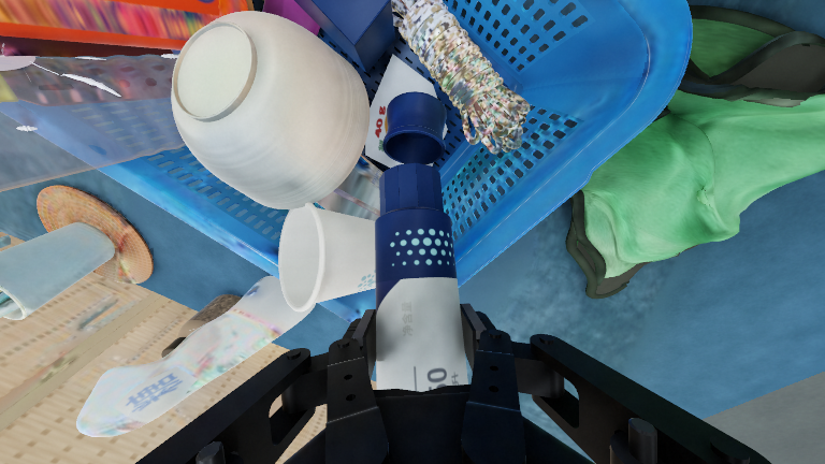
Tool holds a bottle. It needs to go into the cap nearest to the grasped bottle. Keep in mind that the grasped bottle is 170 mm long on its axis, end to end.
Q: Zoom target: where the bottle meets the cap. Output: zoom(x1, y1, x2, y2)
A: zoom(190, 0, 620, 430)
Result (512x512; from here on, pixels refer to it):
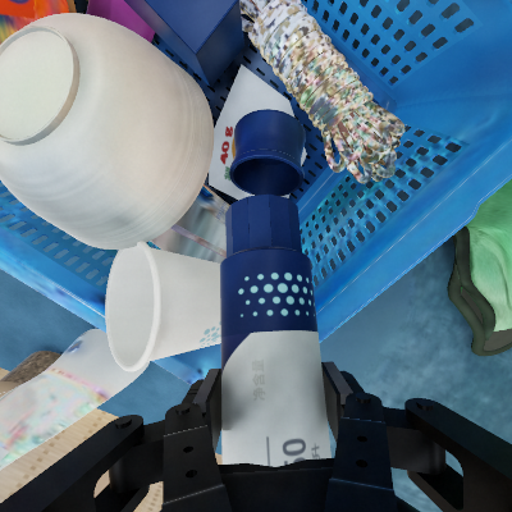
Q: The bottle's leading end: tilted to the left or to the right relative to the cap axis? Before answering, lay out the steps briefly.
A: Leading end at (262, 214)
50 mm back along its center line: (267, 299)
If it were straight, that would be at (255, 300)
The difference has a component of 11.6 px to the right
At about 1.89 px/mm, that's 11.6 / 1.89 = 6.1 mm
Its tail end leans asin(6.1 / 50) = 7° that way, so its leading end points to the left
So: left
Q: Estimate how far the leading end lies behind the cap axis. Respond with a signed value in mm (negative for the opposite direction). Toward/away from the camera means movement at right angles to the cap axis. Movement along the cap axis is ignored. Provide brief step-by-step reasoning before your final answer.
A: Leading end at (262, 214), cap at (266, 178)
Gap along the axis ≈ 31.1 mm
Pushed straight in, it lands at (266, 166)
Its miss has a component of 12.6 px toward the viewer
Scale that way ≈ 0.92 px/mm
Offset = 12.6 / 0.92 = 13.7 mm
So: -13.7
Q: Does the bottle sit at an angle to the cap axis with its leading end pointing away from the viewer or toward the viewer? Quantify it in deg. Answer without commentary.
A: away, 4°
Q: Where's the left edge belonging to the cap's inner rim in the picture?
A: (232, 176)
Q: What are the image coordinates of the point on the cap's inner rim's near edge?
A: (268, 158)
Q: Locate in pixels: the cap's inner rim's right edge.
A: (300, 181)
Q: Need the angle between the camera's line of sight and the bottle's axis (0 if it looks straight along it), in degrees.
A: 61°
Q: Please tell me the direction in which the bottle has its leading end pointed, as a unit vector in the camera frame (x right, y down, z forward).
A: [-0.06, -0.96, 0.29]
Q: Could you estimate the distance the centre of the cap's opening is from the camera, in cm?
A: 19.8 cm
